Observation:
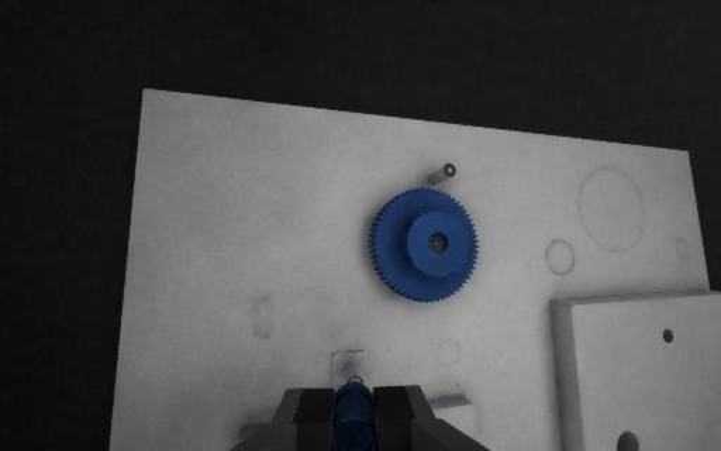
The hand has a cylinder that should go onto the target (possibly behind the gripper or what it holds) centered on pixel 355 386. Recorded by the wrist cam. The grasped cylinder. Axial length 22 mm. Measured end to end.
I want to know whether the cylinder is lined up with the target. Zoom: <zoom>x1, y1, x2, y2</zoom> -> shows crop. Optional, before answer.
<zoom>230, 271, 410, 451</zoom>
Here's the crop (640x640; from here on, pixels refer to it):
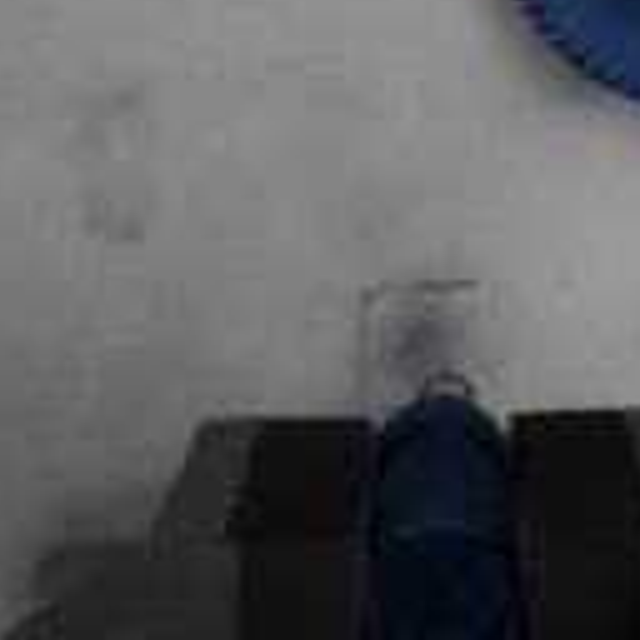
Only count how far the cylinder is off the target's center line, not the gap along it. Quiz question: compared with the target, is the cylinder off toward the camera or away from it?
Toward it
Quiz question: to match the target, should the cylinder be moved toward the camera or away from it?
Away from it
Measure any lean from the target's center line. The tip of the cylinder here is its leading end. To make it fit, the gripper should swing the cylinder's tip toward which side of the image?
Left
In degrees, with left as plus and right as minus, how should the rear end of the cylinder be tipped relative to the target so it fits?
-10°
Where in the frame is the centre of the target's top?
[445, 411]
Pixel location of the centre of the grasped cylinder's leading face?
[438, 471]
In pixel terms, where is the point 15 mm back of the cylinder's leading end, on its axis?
[440, 600]
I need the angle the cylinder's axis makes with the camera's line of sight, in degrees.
33 degrees
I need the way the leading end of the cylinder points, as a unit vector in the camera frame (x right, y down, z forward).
[-0.04, 0.06, 1.00]
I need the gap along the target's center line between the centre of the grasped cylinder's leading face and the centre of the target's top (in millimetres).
27.2 mm
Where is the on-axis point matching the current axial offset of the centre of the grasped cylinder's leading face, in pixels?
[499, 564]
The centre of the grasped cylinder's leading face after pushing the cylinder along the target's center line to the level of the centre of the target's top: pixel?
[399, 340]
